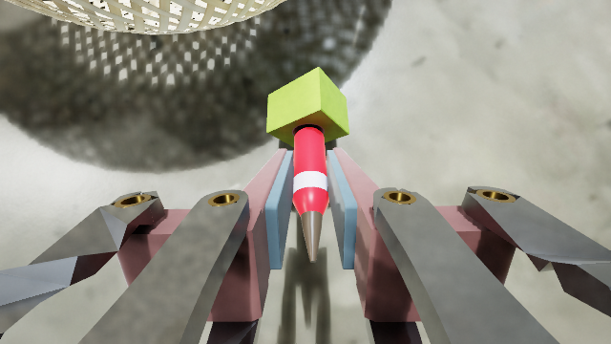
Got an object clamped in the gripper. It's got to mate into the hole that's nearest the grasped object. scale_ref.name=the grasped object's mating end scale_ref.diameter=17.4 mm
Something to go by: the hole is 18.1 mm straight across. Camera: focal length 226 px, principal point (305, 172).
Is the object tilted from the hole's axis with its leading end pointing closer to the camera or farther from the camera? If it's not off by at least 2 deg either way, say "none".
Farther
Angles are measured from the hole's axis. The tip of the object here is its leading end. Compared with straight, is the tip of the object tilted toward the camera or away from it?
The tip is tilted 18.3° away from the camera.
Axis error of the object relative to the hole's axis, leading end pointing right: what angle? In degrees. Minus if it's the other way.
-0.3
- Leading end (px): (309, 136)
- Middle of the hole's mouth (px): (308, 132)
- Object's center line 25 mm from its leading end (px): (310, 169)
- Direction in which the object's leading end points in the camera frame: [-0.01, -0.78, 0.62]
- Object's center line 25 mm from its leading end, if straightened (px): (310, 176)
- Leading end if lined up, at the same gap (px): (308, 137)
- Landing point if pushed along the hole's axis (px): (308, 131)
